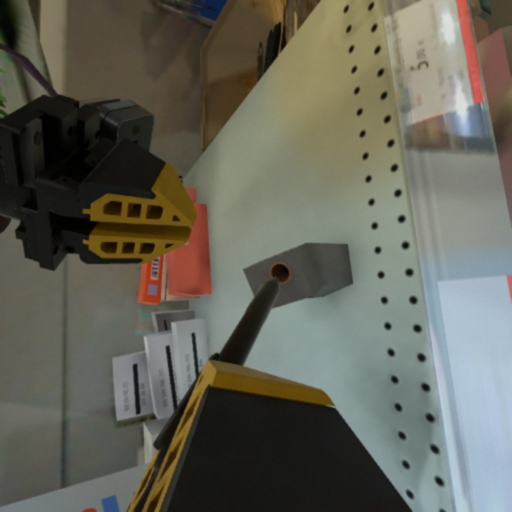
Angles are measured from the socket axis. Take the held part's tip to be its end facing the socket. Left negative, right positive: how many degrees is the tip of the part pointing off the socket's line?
-10.8°
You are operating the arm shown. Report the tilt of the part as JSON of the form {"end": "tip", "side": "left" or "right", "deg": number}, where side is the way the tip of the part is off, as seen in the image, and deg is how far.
{"end": "tip", "side": "left", "deg": 10.8}
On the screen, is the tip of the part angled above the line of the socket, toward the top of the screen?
Yes
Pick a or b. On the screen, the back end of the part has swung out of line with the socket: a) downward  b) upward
a
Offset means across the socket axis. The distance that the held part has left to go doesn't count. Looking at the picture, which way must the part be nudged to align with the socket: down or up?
Down
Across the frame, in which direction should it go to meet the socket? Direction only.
left
